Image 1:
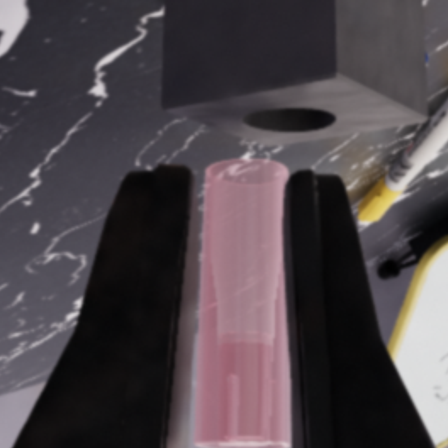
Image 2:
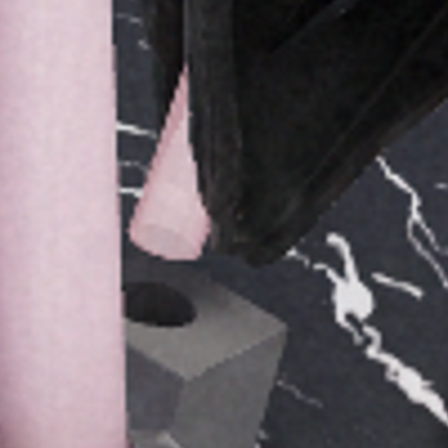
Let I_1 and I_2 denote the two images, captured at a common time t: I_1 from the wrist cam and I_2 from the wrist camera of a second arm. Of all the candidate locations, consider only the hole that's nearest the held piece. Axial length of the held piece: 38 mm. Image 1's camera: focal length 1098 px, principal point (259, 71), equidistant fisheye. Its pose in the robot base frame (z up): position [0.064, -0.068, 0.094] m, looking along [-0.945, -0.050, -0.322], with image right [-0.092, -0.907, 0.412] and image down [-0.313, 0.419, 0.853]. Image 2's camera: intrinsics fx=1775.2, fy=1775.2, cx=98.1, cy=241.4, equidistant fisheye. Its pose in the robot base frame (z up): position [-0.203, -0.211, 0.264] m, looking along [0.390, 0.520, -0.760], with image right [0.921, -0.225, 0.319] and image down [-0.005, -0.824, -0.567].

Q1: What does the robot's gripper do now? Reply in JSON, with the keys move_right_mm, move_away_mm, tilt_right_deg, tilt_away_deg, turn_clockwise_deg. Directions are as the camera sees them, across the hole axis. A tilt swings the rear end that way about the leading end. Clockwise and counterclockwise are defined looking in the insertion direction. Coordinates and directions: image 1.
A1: {"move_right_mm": 5.9, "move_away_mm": 1.8, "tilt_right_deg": 1, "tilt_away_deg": 7, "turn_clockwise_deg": 0}
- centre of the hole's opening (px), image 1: (290, 120)
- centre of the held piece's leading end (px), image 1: (248, 172)
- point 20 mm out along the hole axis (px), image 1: (290, 258)
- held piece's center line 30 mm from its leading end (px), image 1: (244, 384)
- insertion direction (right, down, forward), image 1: [0.00, -0.95, 0.30]
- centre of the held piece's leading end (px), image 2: (163, 241)
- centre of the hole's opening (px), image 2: (153, 304)
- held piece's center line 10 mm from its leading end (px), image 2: (183, 186)
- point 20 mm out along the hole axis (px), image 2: (180, 192)
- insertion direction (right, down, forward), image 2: [-0.18, 0.86, 0.48]
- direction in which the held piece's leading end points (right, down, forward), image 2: [-0.30, 0.85, 0.43]
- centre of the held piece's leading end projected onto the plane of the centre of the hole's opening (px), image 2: (153, 284)
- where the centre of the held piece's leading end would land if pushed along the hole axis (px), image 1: (248, 117)
